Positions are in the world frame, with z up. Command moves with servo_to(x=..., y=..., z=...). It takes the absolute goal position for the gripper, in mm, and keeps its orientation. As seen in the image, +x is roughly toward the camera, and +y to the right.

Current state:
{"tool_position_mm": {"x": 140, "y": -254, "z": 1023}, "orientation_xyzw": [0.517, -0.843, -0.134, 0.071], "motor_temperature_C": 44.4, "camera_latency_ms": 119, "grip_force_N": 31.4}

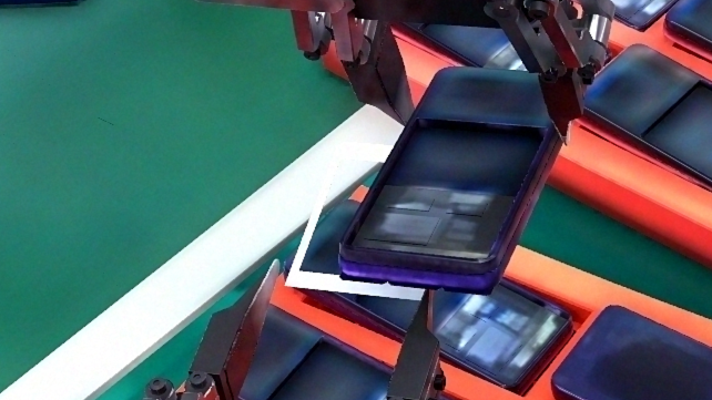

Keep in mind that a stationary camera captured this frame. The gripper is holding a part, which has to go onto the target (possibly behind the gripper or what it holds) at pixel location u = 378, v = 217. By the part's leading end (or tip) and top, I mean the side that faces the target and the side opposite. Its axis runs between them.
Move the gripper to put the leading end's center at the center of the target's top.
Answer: servo_to(x=129, y=-284, z=1007)
